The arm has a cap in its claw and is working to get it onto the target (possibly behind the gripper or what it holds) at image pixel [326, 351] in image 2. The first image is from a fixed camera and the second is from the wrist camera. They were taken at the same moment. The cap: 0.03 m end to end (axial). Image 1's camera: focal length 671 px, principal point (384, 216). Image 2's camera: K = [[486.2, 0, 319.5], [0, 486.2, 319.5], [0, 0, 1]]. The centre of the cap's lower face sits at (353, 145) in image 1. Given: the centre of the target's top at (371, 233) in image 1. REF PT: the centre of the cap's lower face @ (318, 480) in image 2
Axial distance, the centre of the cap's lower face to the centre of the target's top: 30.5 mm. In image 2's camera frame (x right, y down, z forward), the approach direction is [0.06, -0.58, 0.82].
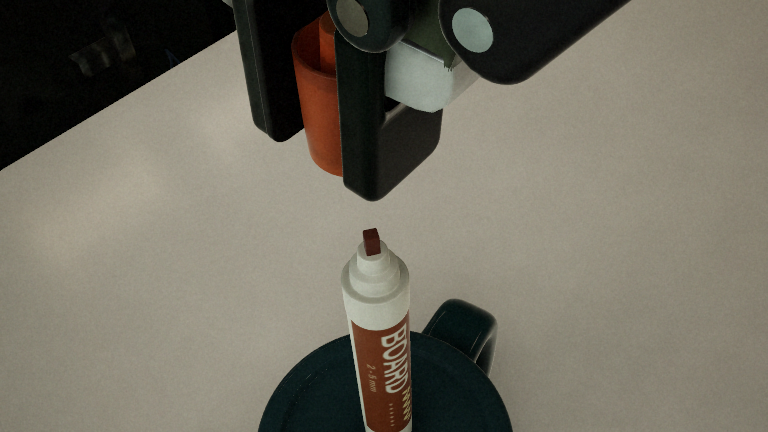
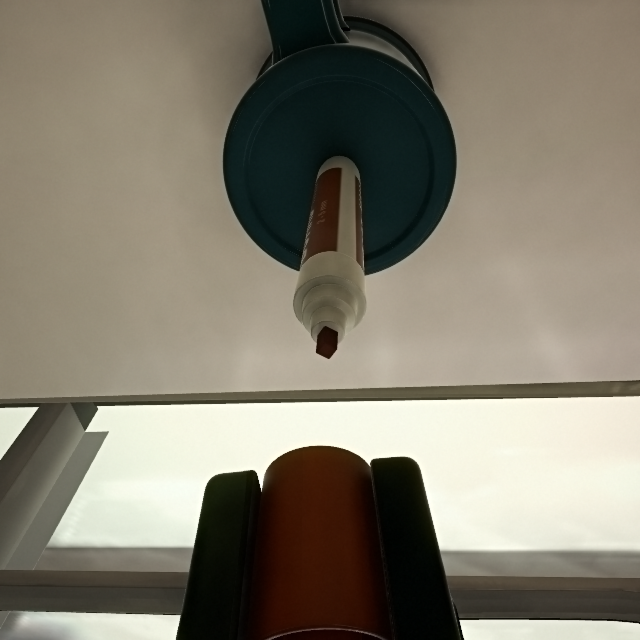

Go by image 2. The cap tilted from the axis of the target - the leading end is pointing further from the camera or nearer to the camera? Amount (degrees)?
nearer, 1 degree

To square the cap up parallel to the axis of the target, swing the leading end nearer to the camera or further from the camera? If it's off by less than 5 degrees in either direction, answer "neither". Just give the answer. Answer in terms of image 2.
neither

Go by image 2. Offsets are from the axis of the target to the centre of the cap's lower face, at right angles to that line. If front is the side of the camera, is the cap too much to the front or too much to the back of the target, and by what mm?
Too much to the back, 2.7 mm.

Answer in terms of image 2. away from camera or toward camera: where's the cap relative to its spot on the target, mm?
away from camera, 2.7 mm

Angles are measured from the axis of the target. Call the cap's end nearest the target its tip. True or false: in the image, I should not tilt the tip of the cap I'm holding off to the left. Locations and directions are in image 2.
True

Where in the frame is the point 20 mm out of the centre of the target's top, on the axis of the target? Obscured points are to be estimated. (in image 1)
(365, 174)

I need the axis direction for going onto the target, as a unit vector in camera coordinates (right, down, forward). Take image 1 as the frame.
[0.04, 0.66, 0.75]

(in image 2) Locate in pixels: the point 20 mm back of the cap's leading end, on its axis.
(321, 610)

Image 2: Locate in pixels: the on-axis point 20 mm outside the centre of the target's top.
(321, 421)

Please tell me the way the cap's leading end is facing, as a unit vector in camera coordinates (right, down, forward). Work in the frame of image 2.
[-0.02, -0.59, 0.81]

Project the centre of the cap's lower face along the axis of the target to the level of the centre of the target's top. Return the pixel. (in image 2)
(326, 360)

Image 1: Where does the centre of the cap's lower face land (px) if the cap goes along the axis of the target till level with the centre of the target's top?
(363, 240)
